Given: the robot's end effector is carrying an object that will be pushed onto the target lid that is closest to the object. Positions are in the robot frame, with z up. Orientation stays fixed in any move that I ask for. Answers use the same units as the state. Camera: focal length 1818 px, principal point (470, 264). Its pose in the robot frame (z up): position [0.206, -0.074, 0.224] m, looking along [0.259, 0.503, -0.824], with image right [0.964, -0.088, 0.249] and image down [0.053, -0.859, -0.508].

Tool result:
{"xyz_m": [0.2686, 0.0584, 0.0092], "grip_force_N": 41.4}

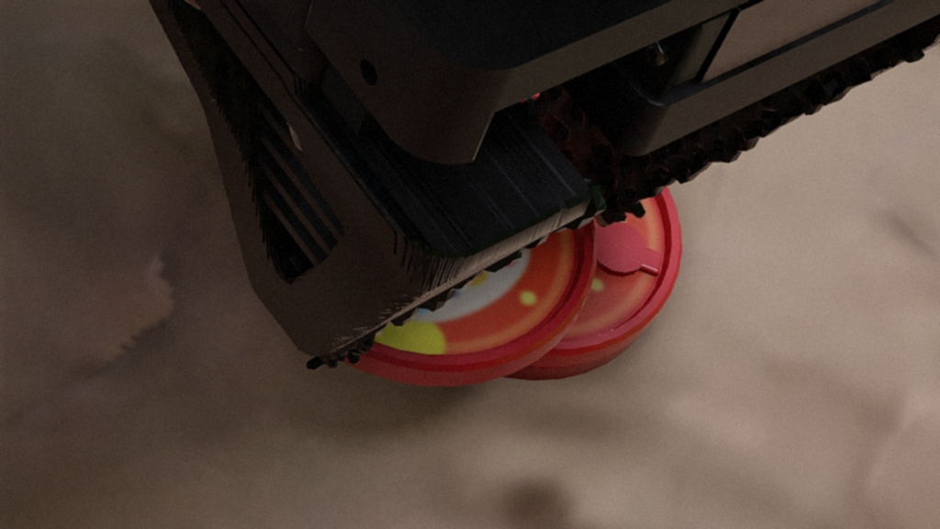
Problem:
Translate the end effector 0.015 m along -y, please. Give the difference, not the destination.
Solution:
[0.0000, -0.0150, 0.0000]
